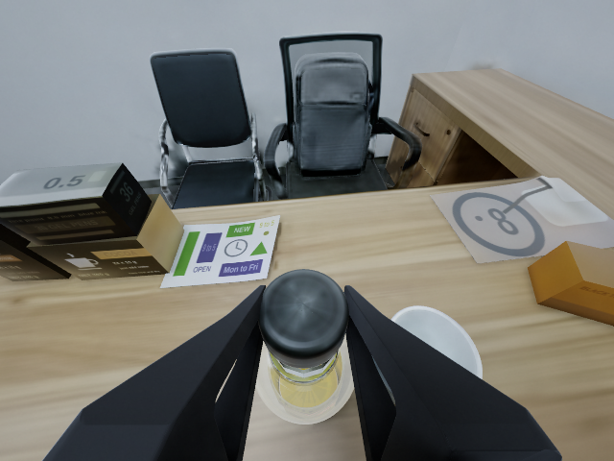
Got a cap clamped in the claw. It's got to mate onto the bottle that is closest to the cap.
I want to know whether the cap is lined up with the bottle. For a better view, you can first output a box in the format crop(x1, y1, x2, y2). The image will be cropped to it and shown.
crop(200, 250, 370, 420)
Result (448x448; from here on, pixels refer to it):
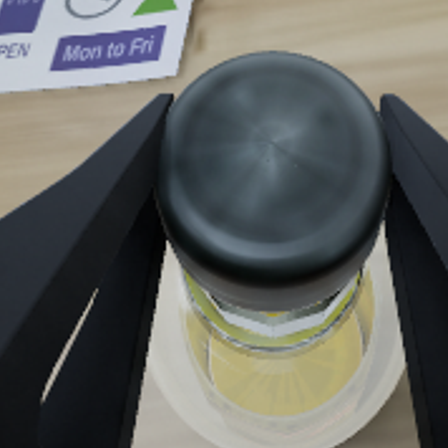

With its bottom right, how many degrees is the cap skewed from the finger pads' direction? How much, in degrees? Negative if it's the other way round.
+1

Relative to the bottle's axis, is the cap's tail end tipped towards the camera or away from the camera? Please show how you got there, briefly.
Bottom at [273, 188]
10 mm back along its center line: [272, 164]
If it were straight, that would be at [271, 169]
The difference has a component of 5.1 px away from the camera
At about 5.67 px/mm, that's 5.1 / 5.67 = 0.9 mm
Its tail end leans asin(0.9 / 10) = 5° that way, so its bottom points towards the camera
Final answer: Away

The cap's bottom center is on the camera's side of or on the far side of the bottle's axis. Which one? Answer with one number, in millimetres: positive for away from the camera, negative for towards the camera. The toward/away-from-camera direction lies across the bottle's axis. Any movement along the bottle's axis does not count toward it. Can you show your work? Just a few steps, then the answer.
Bottom at [273, 188], bottle at [274, 215]
Gap along the axis ≈ 3.6 mm
Pushed straight on, it lands at [273, 194]
Its miss has a component of 20.6 px away from the camera
Scale that way ≈ 5.43 px/mm
Offset = 20.6 / 5.43 = 3.8 mm
Final answer: +3.8
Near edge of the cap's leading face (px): [283, 314]
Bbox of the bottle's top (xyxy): [181, 125, 368, 324]
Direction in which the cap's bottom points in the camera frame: [0.00, 0.71, 0.71]
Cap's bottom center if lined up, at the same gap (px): [273, 209]
